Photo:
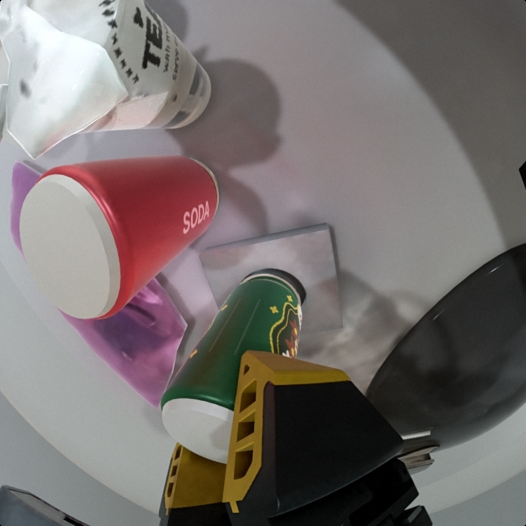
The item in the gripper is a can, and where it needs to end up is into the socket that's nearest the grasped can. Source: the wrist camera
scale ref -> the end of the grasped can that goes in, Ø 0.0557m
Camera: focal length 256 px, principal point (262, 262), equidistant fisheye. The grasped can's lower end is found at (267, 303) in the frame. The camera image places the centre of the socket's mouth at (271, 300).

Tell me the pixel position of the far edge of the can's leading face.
(262, 329)
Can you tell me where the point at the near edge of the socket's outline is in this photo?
(277, 268)
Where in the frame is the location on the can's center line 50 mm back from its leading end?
(252, 343)
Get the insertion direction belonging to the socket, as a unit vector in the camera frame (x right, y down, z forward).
[0.12, -0.39, 0.91]
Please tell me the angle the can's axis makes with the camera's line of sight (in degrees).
33°
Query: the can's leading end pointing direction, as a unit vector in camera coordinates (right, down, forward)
[0.21, -0.37, 0.91]
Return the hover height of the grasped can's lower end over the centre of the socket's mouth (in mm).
3.9 mm
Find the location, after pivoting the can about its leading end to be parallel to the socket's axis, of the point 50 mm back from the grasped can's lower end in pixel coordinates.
(259, 345)
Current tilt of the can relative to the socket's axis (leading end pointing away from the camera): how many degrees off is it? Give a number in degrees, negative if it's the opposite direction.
1
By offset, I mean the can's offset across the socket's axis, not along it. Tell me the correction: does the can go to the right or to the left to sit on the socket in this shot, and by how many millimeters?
To the right, 2.5 millimeters
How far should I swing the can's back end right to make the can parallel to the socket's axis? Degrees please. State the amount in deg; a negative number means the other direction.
5
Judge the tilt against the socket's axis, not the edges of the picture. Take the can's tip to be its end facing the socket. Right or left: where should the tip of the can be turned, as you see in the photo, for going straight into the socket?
left
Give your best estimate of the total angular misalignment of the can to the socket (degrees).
5°
